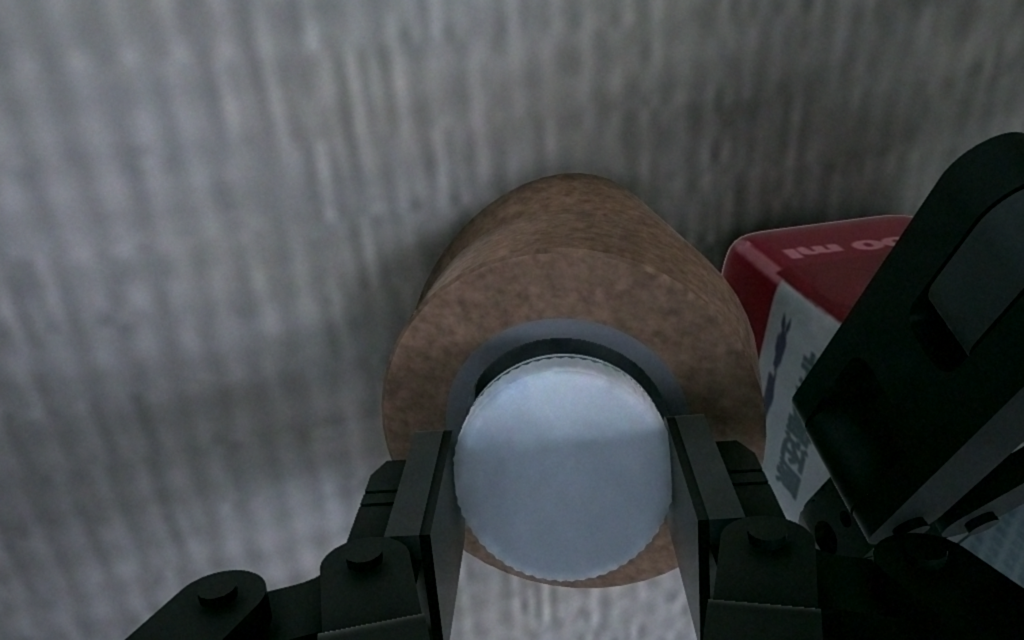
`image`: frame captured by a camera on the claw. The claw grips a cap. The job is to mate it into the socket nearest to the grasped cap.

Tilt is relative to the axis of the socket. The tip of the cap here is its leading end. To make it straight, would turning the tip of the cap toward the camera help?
Yes

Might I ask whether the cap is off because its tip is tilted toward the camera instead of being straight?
No

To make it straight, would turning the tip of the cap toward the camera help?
Yes

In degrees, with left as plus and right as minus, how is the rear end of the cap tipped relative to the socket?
-4°

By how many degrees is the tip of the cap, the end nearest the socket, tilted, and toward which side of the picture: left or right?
4° to the left

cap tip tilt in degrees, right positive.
-4
